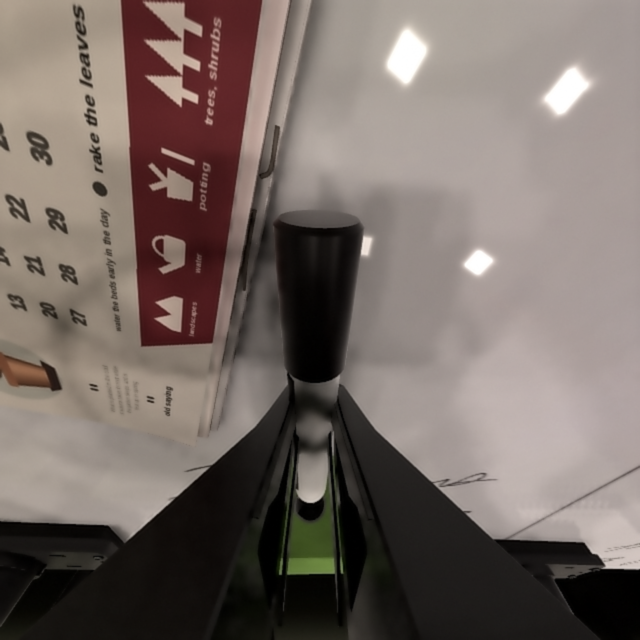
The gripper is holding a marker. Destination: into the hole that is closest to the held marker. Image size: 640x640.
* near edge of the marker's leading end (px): (309, 504)
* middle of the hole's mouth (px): (309, 503)
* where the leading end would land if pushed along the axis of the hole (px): (309, 508)
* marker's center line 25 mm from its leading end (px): (311, 464)
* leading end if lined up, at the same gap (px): (310, 480)
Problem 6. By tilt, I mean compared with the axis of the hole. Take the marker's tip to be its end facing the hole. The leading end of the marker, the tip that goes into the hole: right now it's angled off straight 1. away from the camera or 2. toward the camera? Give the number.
1
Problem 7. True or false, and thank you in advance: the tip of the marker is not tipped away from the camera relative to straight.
False
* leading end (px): (310, 485)
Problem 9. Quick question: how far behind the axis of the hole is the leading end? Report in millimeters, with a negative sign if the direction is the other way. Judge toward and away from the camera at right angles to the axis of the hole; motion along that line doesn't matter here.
-2.4
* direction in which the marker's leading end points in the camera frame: [-0.04, 0.82, 0.58]
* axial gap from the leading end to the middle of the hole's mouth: 31.7 mm
